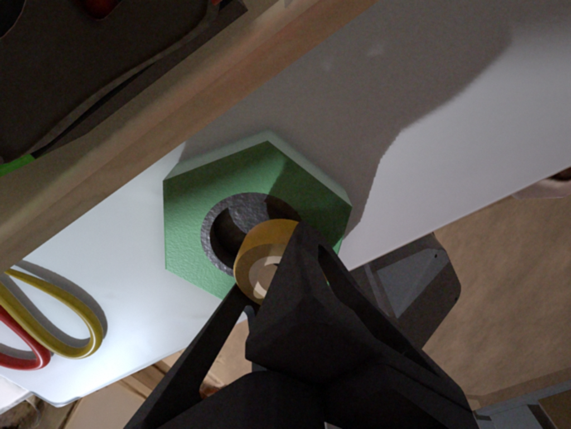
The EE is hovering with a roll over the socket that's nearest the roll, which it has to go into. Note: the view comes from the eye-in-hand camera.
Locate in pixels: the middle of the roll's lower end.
[285, 253]
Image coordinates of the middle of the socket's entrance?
[254, 240]
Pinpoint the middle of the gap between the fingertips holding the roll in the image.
[278, 258]
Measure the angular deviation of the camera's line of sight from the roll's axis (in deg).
40.7
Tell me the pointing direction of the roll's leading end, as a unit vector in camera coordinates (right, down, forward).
[0.14, -0.54, 0.83]
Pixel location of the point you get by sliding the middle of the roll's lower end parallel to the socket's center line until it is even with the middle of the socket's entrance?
[284, 246]
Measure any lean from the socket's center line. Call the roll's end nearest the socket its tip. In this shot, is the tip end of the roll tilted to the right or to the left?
It's tilted to the right.
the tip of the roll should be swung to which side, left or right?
left
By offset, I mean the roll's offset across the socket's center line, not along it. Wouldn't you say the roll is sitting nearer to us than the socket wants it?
No
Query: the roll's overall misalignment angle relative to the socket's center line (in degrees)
10.0
